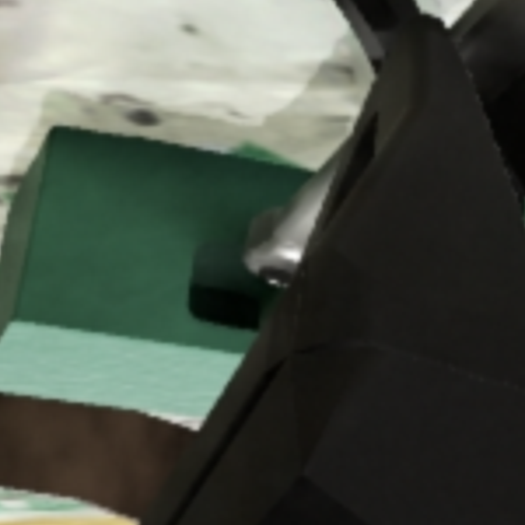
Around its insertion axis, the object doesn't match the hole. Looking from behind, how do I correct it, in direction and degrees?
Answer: Counter-clockwise by 10°
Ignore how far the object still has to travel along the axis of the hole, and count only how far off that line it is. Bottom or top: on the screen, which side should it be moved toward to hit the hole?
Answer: bottom
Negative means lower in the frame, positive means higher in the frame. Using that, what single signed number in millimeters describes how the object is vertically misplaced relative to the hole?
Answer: +3.7 mm
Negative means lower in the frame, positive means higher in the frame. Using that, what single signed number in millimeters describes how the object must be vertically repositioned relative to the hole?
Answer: -3.7 mm
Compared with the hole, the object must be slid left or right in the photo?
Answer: Left
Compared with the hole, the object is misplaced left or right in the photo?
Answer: Right
